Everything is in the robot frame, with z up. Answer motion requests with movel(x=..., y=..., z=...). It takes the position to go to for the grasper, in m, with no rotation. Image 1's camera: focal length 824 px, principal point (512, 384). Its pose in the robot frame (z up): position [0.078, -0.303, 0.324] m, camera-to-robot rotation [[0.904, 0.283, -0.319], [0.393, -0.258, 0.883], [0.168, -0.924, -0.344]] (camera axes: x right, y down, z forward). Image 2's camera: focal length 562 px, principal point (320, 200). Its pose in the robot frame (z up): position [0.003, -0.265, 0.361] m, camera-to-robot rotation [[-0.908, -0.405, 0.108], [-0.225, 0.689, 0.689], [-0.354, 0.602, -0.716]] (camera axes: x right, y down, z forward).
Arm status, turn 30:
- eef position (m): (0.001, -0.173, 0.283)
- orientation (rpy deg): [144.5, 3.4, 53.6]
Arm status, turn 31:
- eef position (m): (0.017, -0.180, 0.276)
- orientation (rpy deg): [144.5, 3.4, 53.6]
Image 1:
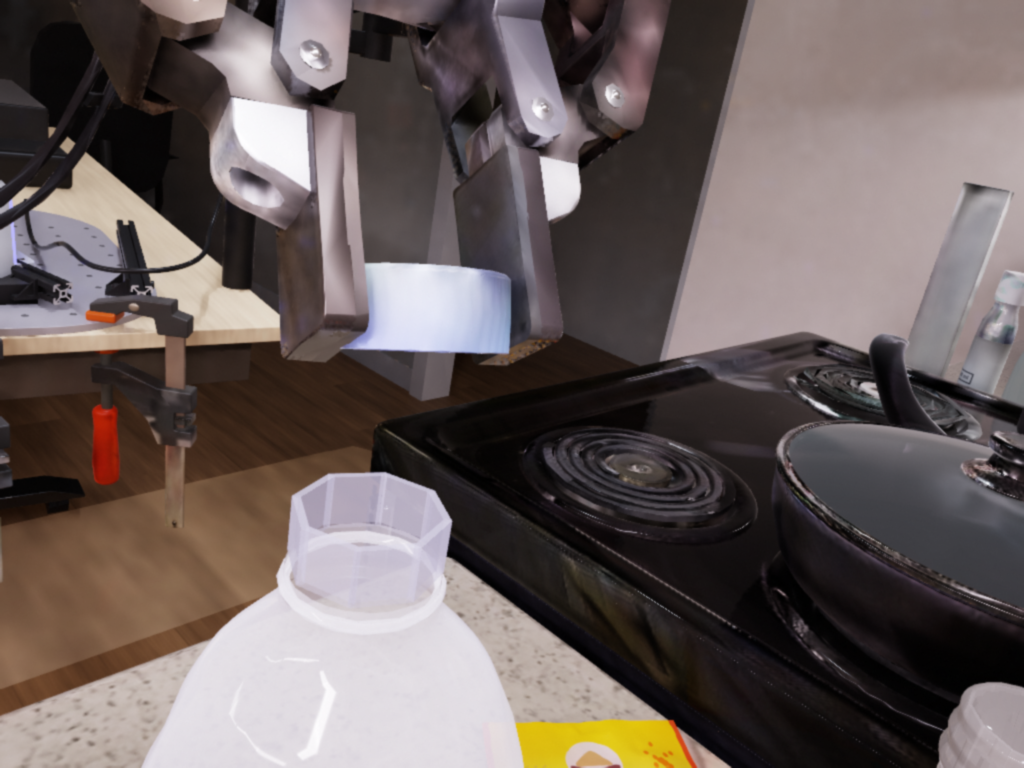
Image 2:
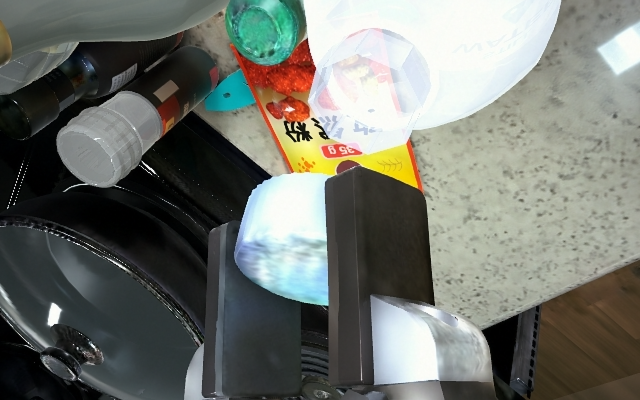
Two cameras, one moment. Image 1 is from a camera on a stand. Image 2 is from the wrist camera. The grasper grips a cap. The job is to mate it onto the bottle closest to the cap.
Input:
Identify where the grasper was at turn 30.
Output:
(0.001, -0.173, 0.283)

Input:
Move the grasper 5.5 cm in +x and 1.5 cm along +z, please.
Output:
movel(x=0.072, y=-0.180, z=0.291)

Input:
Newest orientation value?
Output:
[144.5, 3.4, 53.6]
